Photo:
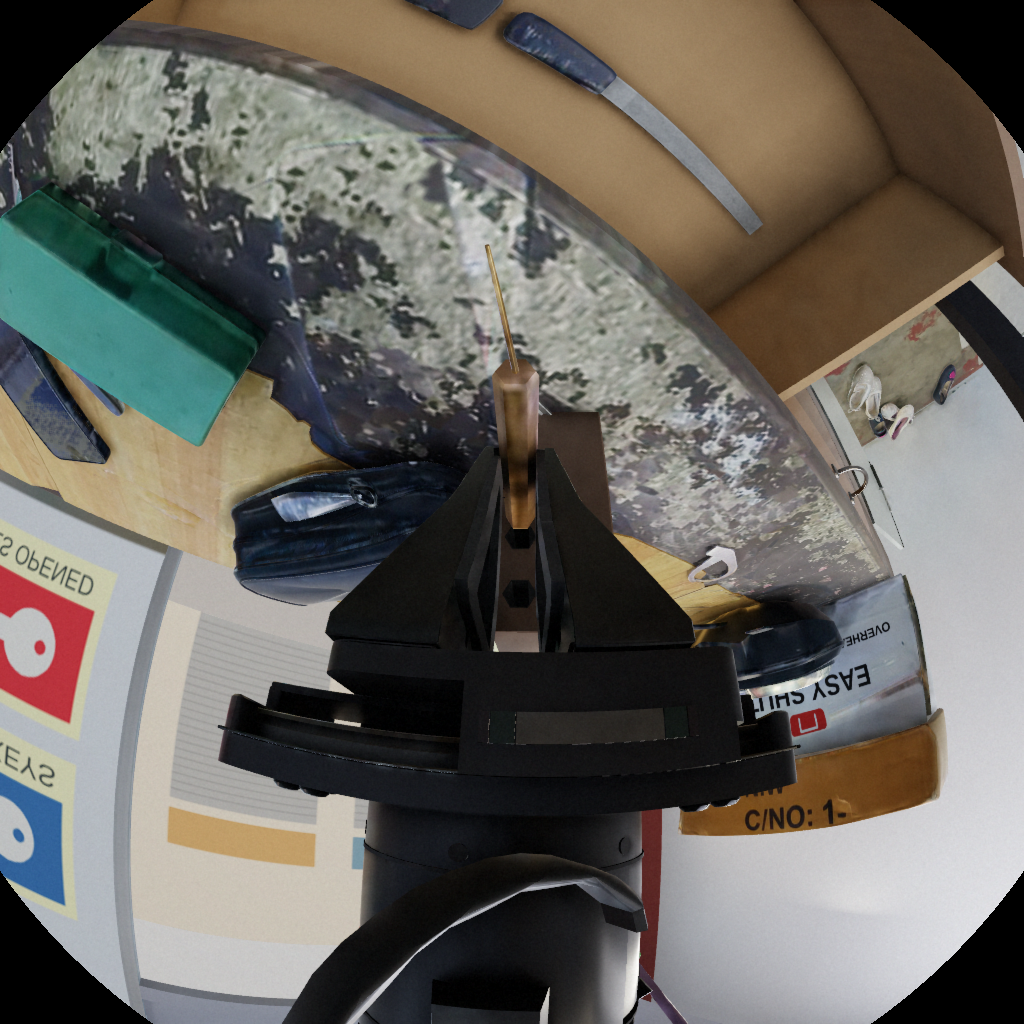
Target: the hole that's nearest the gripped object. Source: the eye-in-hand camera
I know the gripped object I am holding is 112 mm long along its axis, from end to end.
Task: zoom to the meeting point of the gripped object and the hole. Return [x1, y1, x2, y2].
[420, 420, 580, 580]
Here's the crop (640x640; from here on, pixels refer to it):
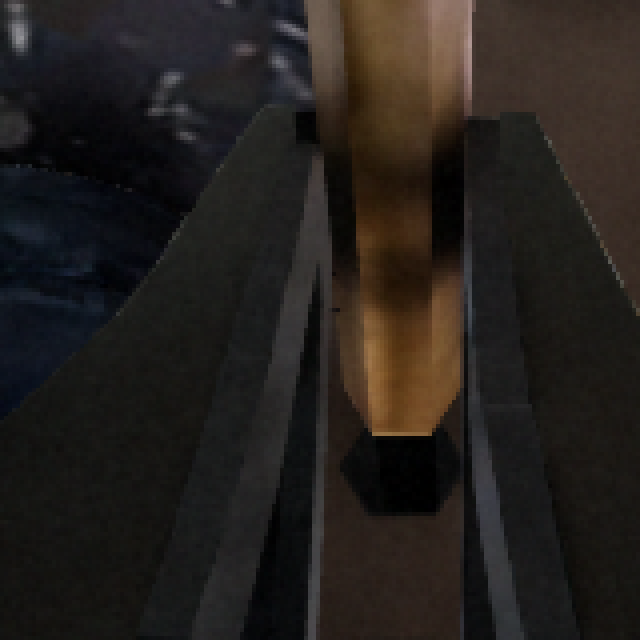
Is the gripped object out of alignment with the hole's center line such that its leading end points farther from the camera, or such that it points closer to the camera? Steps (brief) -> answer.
If it were straight, the gripped object would be seen about 31° from end-on
It's seen about 26° from end-on
Its rear end leans 31 - 26 = 5° closer to the camera, so its leading end points farther from the camera
Answer: farther
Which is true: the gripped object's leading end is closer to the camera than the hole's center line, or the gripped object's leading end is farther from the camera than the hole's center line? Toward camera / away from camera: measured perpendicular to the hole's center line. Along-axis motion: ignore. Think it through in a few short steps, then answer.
Leading end at (402, 395), hole at (403, 466)
Gap along the axis ≈ 9.9 mm
Pushed straight in, it lands at (406, 445)
Its miss has a component of 21.0 px farther from the camera
Scale that way ≈ 8.67 px/mm
Offset = 21.0 / 8.67 = 2.4 mm
Answer: farther
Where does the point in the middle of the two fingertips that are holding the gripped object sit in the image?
(396, 161)
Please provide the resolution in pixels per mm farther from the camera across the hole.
8.7
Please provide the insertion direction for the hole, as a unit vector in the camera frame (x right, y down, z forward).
[0.06, 0.52, 0.85]
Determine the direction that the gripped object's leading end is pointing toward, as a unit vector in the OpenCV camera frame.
[0.04, 0.45, 0.89]
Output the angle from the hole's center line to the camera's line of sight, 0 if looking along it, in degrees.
28 degrees
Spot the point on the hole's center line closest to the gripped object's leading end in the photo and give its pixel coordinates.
(399, 417)
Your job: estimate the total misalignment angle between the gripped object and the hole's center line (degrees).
5 degrees
